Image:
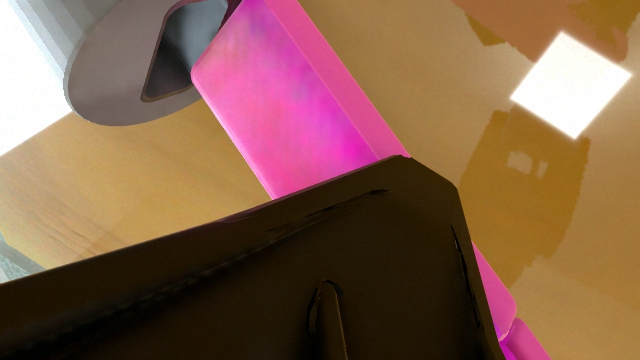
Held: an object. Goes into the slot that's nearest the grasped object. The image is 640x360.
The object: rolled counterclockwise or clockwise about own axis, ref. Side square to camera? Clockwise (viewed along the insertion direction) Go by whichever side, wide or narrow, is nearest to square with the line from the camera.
counterclockwise
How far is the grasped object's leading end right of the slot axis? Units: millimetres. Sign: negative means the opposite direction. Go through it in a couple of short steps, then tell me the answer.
Leading end at (233, 29), slot at (184, 51)
Gap along the axis ≈ 1.9 mm
Pushed straight in, it lands at (227, 20)
Its miss has a component of 52.6 px right
Scale that way ≈ 5.73 px/mm
Offset = 52.6 / 5.73 = 9.2 mm
Answer: 9.2
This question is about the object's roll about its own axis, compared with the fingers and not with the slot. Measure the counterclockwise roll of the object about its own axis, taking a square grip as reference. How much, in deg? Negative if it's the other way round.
-7
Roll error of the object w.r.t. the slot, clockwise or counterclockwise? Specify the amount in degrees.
clockwise, 15 deg
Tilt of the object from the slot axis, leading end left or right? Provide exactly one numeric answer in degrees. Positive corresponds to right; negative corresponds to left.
1
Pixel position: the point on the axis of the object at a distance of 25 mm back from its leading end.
(314, 145)
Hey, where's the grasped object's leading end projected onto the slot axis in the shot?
(190, 60)
